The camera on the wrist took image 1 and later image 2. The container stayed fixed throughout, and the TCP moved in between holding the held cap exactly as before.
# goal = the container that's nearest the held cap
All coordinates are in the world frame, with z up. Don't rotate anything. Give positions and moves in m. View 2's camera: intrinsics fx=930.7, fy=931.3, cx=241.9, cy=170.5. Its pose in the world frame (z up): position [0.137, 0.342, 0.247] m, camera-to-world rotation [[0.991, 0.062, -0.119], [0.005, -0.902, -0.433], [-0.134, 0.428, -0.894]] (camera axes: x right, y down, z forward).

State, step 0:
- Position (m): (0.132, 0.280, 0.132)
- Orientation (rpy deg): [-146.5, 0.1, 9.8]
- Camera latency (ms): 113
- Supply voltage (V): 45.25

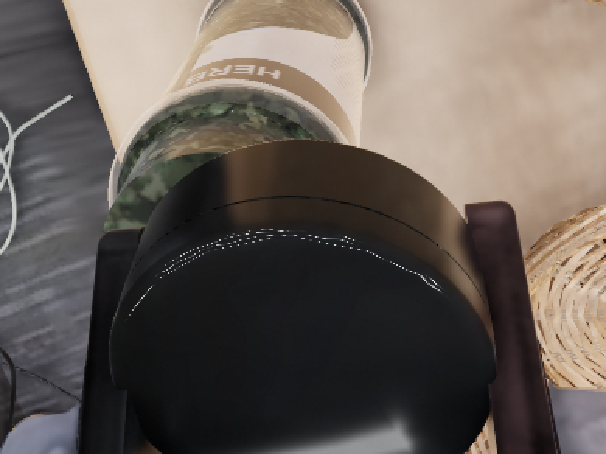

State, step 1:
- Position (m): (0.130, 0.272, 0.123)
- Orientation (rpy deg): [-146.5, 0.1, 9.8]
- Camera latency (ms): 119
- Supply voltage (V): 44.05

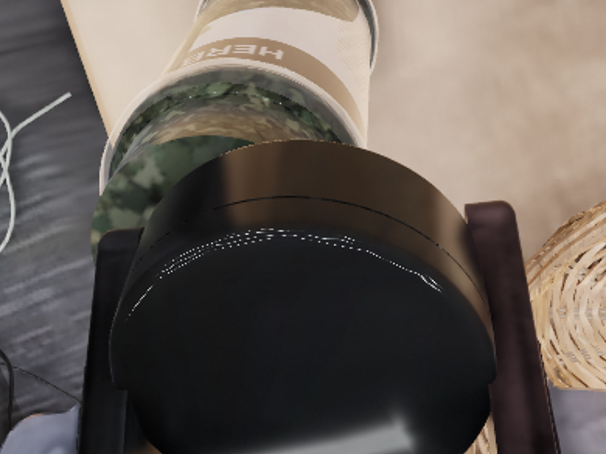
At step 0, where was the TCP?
(0.132, 0.280, 0.132)
